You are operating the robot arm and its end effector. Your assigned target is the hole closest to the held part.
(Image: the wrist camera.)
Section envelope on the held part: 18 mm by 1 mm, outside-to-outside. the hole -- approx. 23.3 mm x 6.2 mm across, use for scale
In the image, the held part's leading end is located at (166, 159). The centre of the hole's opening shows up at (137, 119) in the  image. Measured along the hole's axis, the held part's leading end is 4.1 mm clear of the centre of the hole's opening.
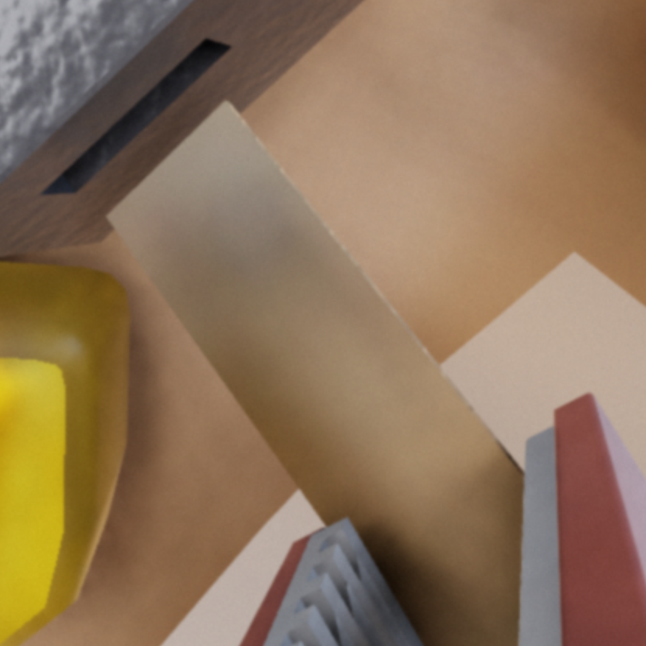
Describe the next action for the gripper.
Roll the held part 2° clockwise, as seen from its back end. Move the held part 3.6 mm toward the viewer. Then guide it straight in.
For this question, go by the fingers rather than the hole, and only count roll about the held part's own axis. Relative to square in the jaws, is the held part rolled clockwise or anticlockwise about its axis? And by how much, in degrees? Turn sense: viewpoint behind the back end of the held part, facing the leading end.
1° anticlockwise
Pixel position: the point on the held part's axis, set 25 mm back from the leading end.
(316, 358)
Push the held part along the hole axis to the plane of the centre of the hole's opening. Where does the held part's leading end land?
(145, 129)
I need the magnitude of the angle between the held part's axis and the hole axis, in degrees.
1
